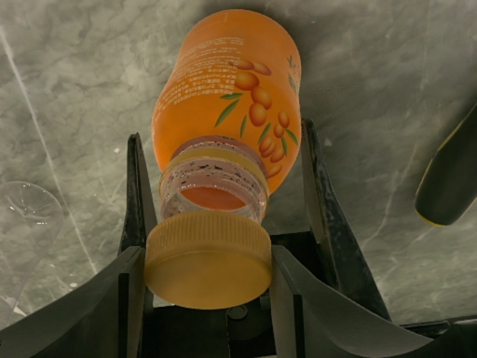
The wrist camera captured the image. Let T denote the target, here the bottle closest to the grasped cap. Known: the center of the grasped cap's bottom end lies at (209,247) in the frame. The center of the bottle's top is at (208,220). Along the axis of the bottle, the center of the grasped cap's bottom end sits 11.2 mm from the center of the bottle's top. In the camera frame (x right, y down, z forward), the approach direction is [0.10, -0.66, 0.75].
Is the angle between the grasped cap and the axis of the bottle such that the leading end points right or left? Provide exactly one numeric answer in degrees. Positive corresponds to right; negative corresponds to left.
-8
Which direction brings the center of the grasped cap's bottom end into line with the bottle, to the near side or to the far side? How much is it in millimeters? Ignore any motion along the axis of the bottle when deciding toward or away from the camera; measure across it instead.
near side, 0.2 mm
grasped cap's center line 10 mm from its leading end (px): (208,274)
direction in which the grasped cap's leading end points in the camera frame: [-0.03, -0.75, 0.66]
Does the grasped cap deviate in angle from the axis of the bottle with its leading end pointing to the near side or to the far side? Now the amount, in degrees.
near side, 6°
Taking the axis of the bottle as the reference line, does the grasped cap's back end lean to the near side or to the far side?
far side
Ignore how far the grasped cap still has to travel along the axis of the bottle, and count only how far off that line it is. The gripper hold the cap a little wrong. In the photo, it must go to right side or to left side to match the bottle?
Left side
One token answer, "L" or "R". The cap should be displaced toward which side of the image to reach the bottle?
L
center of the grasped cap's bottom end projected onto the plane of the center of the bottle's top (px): (213,222)
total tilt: 10°
